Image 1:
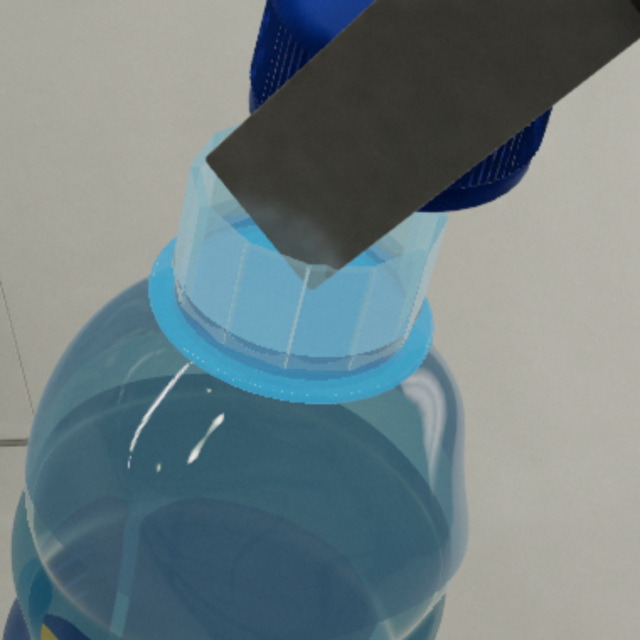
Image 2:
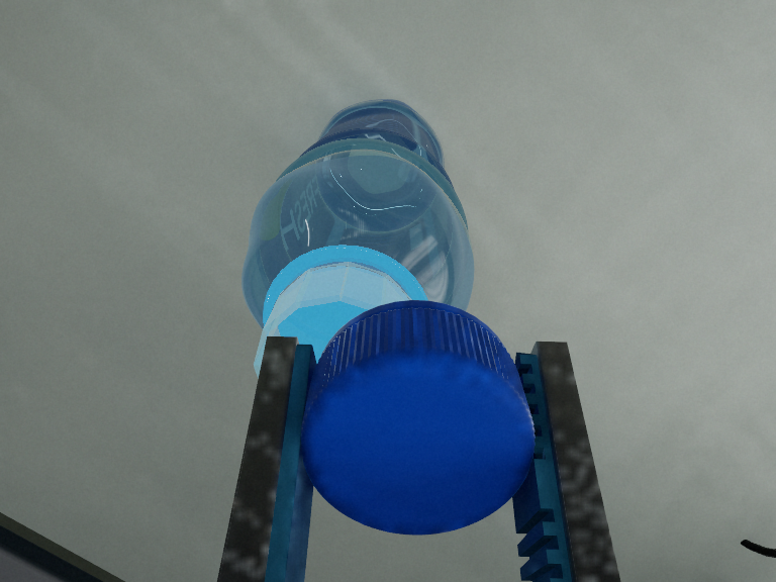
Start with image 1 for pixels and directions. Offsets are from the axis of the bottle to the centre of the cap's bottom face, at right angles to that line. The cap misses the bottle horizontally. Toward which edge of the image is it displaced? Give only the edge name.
right
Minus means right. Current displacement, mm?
-7.1 mm
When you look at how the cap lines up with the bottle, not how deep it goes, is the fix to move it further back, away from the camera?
No
